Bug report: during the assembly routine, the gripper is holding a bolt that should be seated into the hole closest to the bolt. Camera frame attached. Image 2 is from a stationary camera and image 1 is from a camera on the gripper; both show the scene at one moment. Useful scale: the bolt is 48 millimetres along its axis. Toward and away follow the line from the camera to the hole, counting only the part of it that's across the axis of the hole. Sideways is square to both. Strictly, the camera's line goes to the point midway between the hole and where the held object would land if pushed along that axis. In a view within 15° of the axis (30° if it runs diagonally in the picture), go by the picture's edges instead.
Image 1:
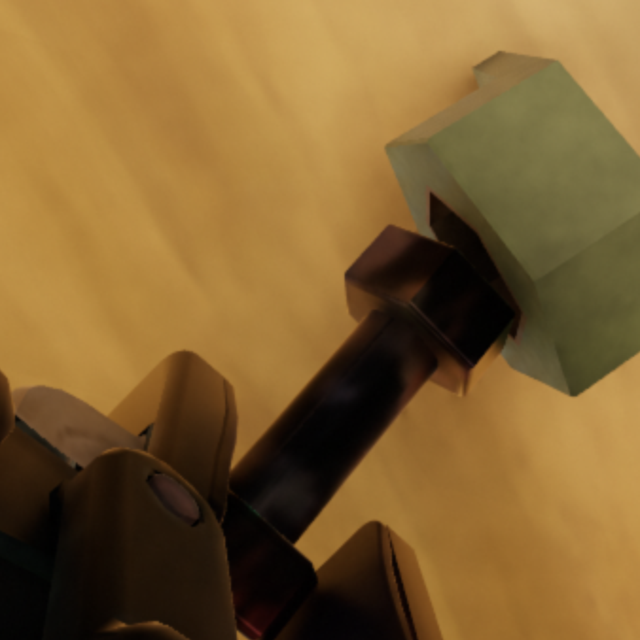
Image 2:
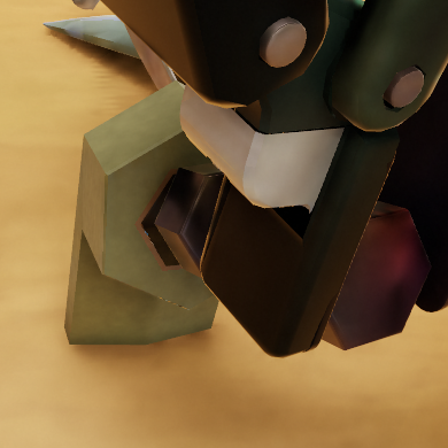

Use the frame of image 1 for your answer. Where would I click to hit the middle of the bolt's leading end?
(453, 280)
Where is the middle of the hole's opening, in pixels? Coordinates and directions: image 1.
(473, 266)
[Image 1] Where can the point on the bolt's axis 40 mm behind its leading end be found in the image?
(242, 531)
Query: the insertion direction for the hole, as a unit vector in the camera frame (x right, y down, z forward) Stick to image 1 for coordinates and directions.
[0.82, -0.52, 0.25]
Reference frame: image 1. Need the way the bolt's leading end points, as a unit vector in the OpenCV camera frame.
[0.60, -0.70, 0.40]
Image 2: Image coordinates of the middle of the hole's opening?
(197, 219)
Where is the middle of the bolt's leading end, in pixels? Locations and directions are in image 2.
(202, 212)
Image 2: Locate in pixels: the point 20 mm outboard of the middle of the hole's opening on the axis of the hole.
(233, 269)
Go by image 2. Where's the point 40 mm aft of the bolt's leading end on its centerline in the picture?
(341, 266)
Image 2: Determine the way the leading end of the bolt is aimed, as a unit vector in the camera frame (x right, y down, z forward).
[-0.52, -0.26, 0.81]
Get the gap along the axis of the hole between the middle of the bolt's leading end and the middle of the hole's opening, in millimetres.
4.1 mm
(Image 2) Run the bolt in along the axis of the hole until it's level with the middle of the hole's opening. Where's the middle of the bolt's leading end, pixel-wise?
(195, 203)
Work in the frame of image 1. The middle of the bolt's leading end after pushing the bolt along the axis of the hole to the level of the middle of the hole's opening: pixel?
(479, 263)
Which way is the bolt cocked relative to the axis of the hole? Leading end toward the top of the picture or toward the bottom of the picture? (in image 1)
Up
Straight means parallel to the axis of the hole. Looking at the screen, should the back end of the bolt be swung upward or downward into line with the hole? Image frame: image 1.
upward
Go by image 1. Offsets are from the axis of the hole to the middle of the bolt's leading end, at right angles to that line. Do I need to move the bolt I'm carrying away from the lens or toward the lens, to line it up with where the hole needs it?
I need to move it away from the lens.
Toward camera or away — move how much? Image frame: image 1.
3.7 mm away from the camera.
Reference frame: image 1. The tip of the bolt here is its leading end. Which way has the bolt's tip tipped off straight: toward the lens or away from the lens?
Away from the lens, by 10°.
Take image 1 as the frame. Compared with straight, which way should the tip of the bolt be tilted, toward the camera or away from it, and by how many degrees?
Toward the camera, 10°
